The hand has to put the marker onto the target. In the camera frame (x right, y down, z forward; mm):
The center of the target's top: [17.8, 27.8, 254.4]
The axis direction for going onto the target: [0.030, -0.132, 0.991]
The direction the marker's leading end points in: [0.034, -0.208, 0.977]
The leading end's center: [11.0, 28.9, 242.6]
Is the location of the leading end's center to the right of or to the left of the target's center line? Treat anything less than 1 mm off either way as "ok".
Left
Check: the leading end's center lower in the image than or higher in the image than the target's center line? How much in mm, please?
0 mm
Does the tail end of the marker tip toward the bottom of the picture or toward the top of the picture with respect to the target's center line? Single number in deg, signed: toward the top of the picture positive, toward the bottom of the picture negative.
-4
